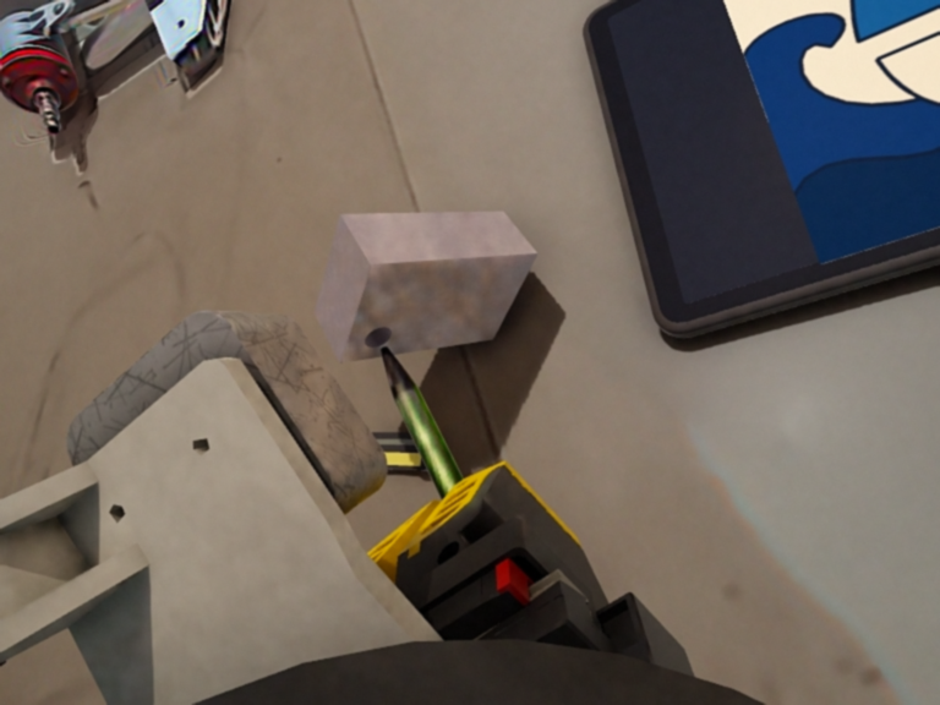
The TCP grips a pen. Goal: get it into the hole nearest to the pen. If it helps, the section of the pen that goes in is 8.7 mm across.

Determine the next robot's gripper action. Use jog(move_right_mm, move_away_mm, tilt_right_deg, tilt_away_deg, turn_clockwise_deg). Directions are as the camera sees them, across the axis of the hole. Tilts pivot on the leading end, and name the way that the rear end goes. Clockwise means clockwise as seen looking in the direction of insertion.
jog(0.2, -0.2, 3, -3, 0)
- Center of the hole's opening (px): (378, 337)
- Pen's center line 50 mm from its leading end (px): (439, 460)
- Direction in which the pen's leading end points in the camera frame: [-0.44, -0.77, 0.46]
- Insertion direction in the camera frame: [-0.47, -0.72, 0.51]
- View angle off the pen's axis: 58°
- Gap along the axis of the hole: 4.7 mm
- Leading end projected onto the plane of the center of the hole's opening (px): (378, 338)
